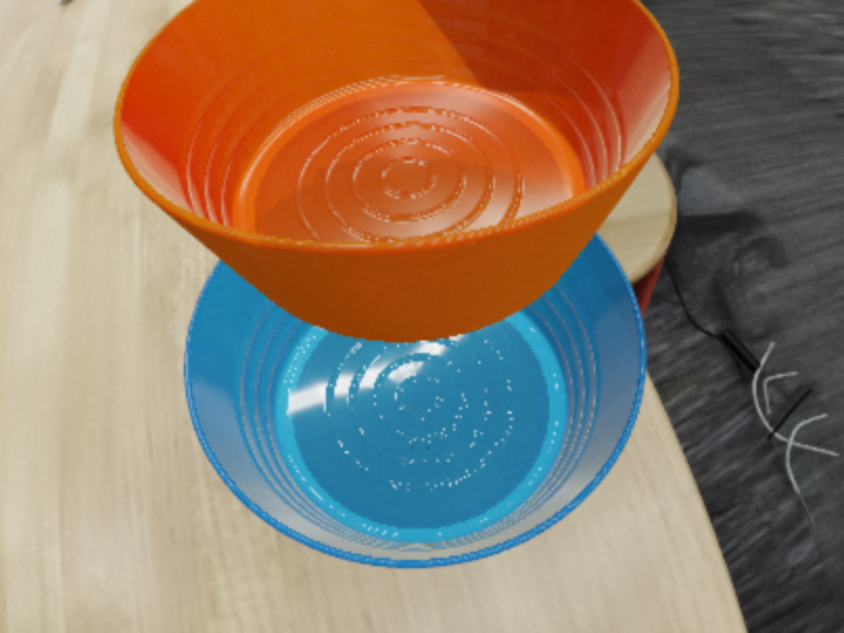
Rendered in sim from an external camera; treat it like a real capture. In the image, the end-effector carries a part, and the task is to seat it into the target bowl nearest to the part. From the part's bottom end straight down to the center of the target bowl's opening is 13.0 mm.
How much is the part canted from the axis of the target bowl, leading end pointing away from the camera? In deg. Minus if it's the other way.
1

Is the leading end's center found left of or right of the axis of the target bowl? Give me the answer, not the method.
right

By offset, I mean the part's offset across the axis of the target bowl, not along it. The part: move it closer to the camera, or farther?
Closer

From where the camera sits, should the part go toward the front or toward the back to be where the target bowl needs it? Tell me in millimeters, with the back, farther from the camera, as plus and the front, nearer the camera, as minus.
-34 mm

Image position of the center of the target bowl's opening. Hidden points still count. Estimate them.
[411, 322]

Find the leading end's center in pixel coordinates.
[408, 187]

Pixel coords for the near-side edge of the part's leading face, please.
[425, 344]

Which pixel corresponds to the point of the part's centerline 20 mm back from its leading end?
[400, 130]

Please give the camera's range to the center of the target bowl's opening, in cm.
14.6 cm

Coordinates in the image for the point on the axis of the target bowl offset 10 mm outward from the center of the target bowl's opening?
[408, 300]

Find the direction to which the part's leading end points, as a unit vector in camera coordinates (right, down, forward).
[0.17, 0.46, 0.87]

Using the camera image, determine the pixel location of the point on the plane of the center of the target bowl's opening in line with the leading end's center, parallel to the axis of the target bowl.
[411, 219]
